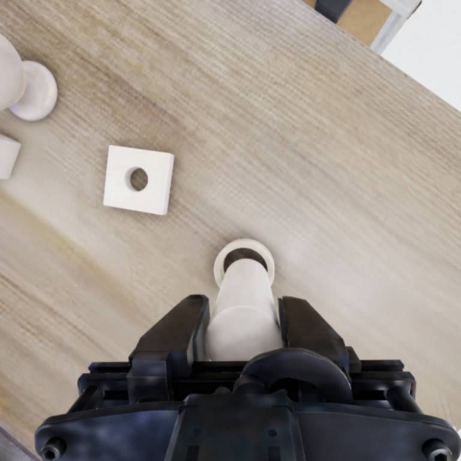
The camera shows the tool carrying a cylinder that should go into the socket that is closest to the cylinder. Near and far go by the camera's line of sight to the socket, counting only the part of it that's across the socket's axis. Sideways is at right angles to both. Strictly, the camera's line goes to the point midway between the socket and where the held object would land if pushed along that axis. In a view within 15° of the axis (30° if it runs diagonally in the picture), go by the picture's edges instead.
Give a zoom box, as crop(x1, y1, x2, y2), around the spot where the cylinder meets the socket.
crop(190, 210, 350, 370)
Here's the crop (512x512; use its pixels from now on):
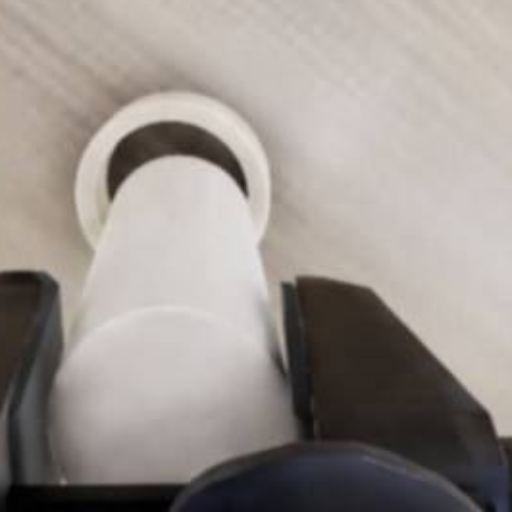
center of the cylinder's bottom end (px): [179, 224]
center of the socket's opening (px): [170, 197]
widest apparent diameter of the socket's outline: 158 px
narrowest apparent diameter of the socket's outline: 151 px
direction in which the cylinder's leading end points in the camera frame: [0.07, -0.11, 0.99]
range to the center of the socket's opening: 21.0 cm
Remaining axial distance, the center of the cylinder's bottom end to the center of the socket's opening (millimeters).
Can't tell exactly when looking along the axis: probably 0 to 15 mm. A side view would help.
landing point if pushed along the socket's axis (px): [181, 220]
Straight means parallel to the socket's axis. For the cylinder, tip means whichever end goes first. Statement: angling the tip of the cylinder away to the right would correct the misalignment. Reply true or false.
true
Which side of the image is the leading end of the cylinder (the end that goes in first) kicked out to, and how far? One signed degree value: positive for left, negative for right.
4.0°
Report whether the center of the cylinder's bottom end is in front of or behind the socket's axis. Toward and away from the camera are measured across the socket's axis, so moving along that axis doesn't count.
behind
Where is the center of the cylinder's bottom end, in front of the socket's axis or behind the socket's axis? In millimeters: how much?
3.8 mm behind
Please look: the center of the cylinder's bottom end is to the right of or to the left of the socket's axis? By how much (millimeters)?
3.7 mm right
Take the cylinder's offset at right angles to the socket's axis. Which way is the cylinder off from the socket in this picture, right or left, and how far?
Right, 3.7 mm
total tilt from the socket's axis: 4.2 deg
